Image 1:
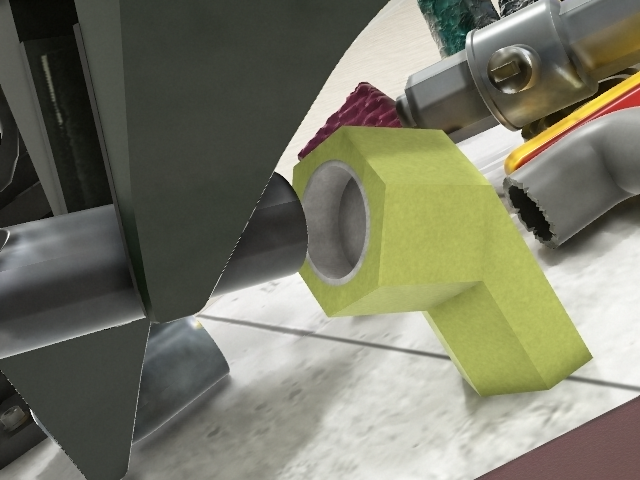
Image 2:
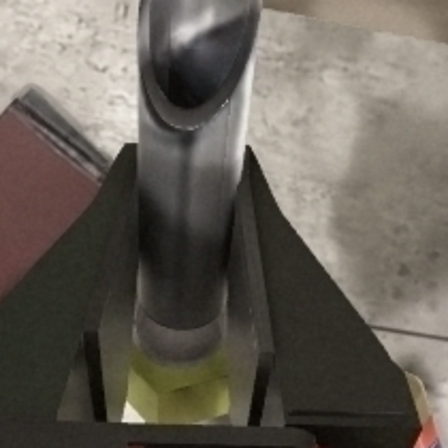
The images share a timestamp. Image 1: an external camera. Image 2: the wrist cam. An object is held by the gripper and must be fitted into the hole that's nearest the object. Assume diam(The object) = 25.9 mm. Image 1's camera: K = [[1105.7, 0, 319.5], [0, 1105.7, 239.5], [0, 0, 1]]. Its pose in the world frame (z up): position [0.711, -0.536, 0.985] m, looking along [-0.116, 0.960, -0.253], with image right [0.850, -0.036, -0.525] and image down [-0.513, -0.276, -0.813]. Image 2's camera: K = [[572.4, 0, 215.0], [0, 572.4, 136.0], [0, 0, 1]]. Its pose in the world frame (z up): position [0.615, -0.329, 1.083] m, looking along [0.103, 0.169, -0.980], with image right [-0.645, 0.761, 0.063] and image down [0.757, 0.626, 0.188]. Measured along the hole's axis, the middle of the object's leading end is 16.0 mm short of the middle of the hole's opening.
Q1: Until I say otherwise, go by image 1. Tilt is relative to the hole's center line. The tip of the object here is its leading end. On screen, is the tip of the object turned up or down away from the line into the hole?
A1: up
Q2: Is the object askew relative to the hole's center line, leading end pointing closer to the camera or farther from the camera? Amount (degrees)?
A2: 1 degree farther
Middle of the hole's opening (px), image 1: (333, 222)
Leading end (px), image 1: (277, 223)
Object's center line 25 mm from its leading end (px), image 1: (186, 246)
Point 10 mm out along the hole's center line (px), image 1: (299, 223)
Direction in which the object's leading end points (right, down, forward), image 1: [0.81, -0.22, 0.55]
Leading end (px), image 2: (182, 294)
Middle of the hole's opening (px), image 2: (180, 319)
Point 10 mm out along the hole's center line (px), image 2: (181, 303)
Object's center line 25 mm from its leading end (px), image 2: (186, 231)
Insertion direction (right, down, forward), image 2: [-0.08, 0.71, 0.70]
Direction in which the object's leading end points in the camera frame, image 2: [-0.07, 0.83, 0.55]
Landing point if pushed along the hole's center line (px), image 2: (180, 320)
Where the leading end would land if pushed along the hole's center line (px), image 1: (332, 222)
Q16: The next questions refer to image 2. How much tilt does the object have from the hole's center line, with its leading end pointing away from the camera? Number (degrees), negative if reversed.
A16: -11
